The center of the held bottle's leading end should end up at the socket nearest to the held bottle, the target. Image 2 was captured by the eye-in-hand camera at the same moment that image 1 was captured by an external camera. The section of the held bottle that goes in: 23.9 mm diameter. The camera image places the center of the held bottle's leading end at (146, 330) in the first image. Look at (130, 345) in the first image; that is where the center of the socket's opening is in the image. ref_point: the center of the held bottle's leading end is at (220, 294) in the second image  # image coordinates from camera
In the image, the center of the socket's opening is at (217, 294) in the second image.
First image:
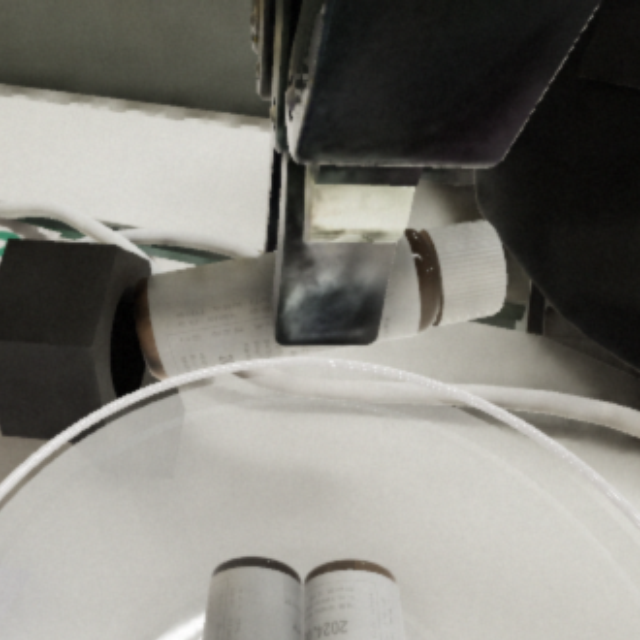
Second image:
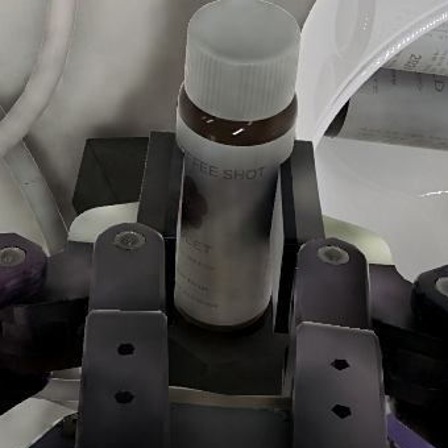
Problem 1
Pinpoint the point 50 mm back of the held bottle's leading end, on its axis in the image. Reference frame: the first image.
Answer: (364, 289)

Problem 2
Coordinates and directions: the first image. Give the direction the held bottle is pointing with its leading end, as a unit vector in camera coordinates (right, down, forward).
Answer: [-0.98, 0.18, 0.05]

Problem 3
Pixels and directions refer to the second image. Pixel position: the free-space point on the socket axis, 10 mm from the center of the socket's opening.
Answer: (228, 264)

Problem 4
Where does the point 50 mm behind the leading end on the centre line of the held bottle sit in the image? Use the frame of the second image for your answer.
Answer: (234, 139)

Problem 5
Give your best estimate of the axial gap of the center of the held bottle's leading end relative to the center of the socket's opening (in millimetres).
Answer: 4.1 mm

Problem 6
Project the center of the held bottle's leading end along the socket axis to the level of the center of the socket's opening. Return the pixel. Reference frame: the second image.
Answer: (215, 306)

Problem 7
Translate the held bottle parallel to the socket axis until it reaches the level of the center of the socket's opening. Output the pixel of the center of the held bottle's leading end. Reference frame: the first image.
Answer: (128, 329)

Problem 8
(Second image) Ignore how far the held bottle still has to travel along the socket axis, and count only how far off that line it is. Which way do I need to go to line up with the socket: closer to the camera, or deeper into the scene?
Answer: Deeper into the scene.

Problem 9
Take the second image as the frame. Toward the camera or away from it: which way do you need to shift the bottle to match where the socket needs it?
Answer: Away

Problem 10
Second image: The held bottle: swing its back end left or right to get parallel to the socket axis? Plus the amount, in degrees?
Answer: Right, 9°

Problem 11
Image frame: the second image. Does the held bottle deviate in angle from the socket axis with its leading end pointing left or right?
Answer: Right

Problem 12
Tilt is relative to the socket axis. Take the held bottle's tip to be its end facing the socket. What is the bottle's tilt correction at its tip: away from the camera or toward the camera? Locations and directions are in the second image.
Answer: The tip needs 12° toward the camera.
